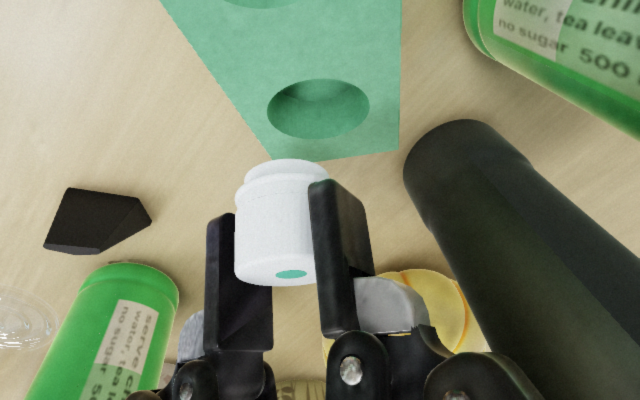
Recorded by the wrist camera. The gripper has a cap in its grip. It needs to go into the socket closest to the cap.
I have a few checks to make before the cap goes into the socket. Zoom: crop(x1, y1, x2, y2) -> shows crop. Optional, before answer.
crop(180, 10, 500, 330)
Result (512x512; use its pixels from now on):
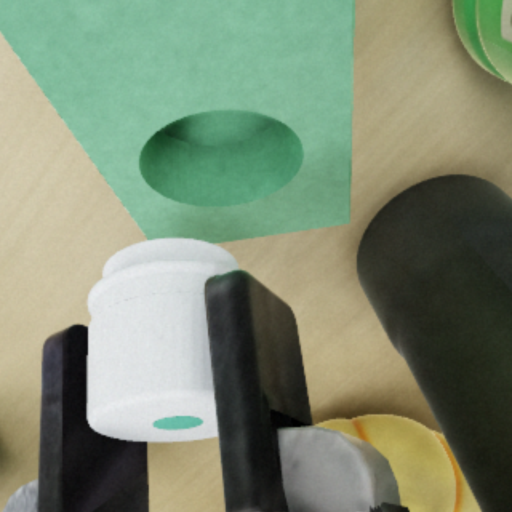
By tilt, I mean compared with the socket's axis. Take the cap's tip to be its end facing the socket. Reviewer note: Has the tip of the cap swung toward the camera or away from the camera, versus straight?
The tip has swung 5° away from the camera.
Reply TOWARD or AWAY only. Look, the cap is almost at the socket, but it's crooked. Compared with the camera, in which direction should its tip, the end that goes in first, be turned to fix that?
TOWARD
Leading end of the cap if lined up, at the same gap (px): (229, 271)
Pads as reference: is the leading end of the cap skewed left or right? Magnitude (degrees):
Right, 1 degree
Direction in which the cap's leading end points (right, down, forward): [-0.08, -0.90, 0.44]
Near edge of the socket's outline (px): (222, 109)
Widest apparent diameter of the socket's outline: 165 px
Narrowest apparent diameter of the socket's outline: 96 px
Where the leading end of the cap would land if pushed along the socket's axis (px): (167, 165)
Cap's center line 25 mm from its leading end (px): (177, 401)
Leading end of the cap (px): (171, 273)
